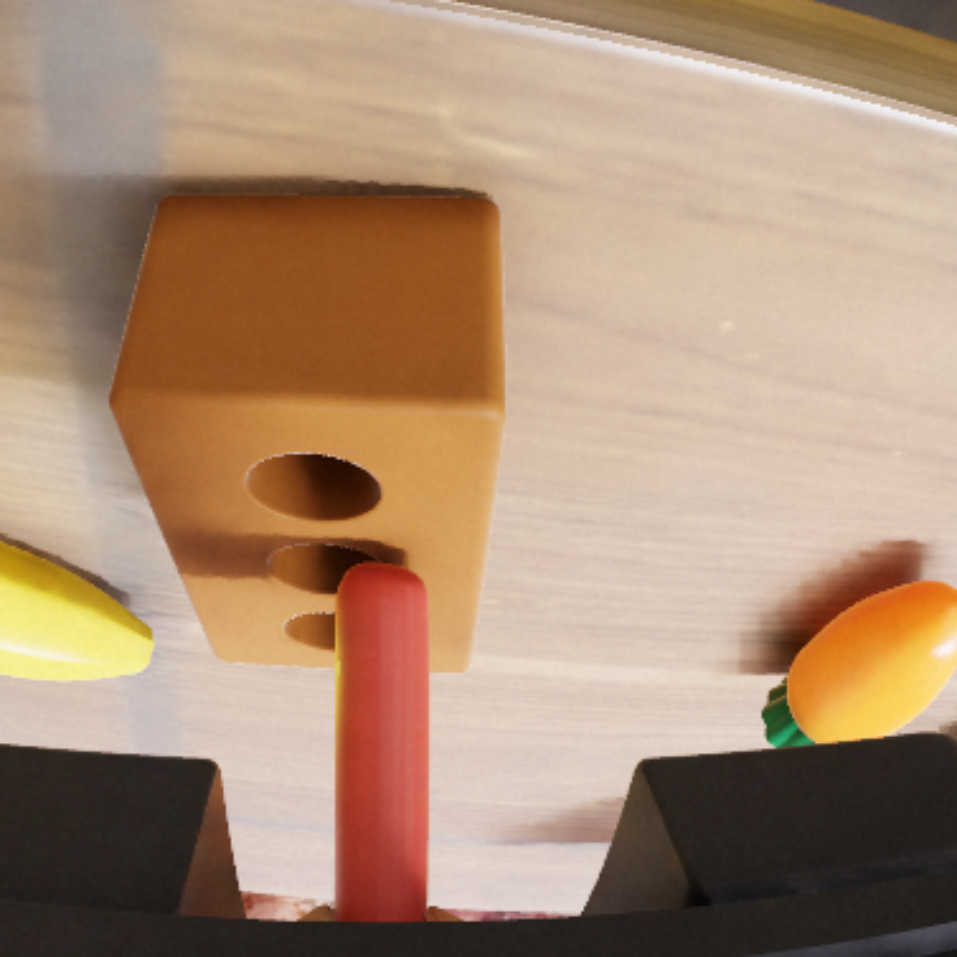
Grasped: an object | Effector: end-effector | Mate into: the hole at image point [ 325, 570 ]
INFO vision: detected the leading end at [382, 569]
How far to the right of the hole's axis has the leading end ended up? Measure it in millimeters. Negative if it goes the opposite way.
9.3
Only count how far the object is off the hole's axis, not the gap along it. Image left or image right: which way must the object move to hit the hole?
Image left
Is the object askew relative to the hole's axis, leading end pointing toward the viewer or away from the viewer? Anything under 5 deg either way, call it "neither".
neither
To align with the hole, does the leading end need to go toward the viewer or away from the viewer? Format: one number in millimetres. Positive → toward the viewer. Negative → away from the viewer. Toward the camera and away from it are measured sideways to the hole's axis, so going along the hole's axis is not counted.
-5.5
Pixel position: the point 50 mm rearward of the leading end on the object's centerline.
[355, 871]
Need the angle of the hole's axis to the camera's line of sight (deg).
64 deg
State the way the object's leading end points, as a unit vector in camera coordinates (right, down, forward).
[0.09, -0.79, 0.60]
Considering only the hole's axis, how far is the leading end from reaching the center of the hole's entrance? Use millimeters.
1.7 mm
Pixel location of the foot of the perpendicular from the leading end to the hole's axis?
[324, 580]
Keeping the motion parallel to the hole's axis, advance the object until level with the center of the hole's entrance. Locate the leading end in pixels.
[382, 560]
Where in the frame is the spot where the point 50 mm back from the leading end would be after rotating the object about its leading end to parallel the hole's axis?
[362, 870]
